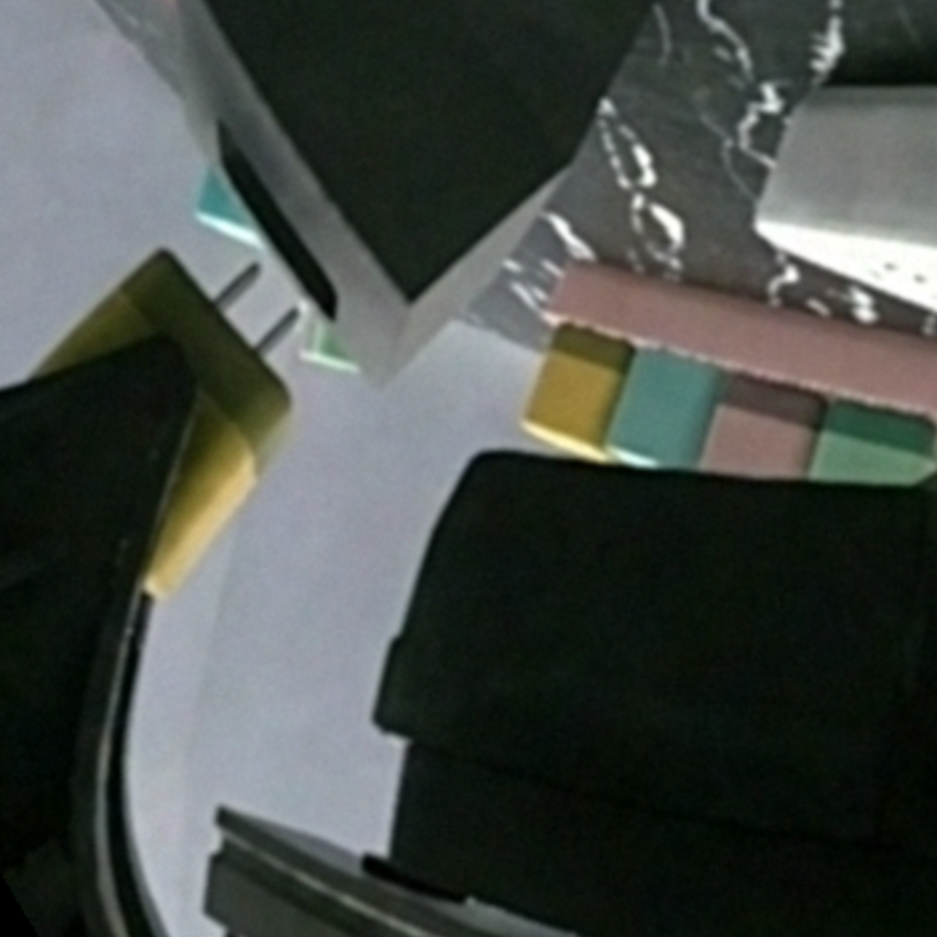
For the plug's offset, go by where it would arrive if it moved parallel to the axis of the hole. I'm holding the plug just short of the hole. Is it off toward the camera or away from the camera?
It's off away from the camera.

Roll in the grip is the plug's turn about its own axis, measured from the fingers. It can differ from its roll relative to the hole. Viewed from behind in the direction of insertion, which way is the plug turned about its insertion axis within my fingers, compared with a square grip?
Anticlockwise

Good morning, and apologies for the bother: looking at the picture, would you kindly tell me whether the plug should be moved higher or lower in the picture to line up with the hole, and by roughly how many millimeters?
Higher, by 10.2 mm

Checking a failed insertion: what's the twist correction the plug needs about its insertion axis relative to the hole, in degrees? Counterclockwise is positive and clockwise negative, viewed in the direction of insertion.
-6°

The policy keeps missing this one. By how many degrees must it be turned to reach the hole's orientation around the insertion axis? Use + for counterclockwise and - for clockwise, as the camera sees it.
-6°

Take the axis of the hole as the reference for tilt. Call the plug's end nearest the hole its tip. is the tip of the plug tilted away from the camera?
yes

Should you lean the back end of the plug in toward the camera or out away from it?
away

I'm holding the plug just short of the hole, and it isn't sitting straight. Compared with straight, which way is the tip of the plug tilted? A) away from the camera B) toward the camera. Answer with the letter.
A
